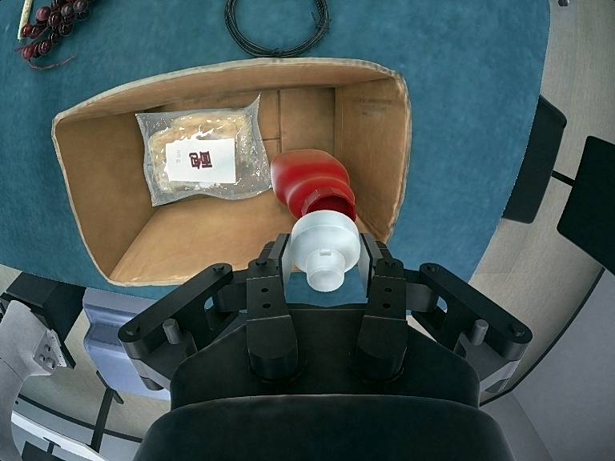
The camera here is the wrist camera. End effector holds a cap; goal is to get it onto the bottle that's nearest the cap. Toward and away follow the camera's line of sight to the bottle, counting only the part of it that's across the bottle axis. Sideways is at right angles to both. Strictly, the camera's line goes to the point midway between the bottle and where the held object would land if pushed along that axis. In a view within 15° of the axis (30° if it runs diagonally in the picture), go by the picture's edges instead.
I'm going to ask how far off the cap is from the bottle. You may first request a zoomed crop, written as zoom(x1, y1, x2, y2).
zoom(240, 160, 390, 310)
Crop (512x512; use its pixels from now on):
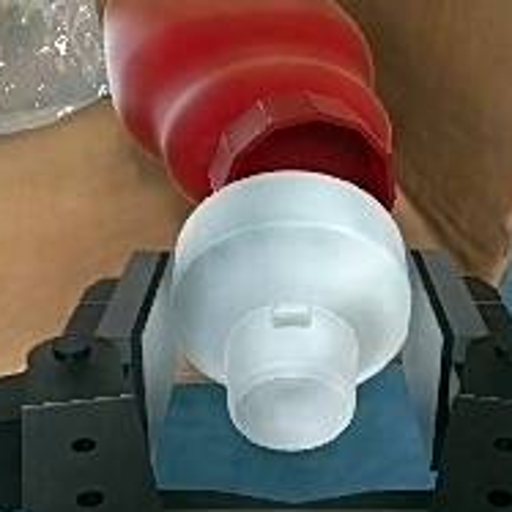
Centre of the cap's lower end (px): (290,263)
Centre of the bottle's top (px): (309,199)

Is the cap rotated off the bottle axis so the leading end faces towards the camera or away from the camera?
Towards

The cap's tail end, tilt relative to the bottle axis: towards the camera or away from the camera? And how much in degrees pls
Away, 5.3 deg
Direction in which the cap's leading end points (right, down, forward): [0.04, -0.63, 0.78]
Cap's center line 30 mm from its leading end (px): (291,388)

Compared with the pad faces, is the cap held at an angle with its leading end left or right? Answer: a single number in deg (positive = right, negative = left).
-0.2
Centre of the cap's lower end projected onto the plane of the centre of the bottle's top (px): (273,225)
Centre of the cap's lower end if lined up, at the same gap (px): (329,235)

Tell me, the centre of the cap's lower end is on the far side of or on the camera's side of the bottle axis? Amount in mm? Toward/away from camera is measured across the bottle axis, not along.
Far side, 1.7 mm

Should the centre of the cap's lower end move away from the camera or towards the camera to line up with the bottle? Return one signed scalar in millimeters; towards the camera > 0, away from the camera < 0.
1.7

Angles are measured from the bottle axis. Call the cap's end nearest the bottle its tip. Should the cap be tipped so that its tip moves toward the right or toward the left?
Its tip should move toward the left.

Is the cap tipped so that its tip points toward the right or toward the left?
Its tip points toward the right.
